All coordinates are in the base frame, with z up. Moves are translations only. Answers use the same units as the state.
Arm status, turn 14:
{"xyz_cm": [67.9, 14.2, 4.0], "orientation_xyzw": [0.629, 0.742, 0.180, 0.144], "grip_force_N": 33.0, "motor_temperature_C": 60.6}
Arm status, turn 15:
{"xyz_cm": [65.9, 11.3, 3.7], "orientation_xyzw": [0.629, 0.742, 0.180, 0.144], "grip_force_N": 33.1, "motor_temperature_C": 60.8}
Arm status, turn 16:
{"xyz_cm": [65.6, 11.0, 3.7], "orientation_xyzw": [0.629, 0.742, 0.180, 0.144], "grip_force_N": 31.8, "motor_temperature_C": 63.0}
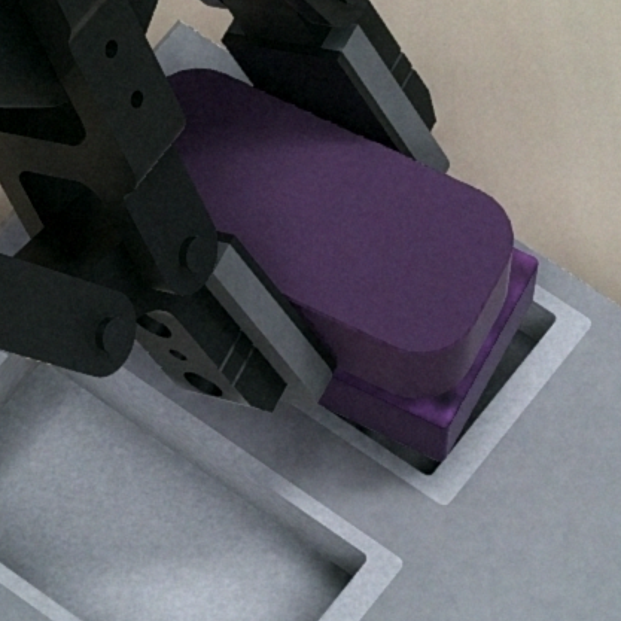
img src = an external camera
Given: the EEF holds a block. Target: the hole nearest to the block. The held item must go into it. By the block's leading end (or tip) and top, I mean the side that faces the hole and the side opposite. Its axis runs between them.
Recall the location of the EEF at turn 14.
[67.9, 14.2, 4.0]
